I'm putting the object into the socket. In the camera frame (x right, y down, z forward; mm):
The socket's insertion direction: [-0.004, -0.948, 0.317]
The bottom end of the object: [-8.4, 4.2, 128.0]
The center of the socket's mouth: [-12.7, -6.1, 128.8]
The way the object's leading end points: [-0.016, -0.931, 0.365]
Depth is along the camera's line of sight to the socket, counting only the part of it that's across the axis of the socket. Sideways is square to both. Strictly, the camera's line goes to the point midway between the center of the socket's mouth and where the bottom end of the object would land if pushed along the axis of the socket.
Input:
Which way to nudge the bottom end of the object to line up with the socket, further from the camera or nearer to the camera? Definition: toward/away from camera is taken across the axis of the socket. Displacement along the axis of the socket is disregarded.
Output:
Nearer

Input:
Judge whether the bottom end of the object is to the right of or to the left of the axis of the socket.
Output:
Right

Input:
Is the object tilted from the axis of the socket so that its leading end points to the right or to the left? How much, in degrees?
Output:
Left, 0.5°

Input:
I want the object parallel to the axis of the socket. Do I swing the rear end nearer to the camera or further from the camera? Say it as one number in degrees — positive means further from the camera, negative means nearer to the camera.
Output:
2.9
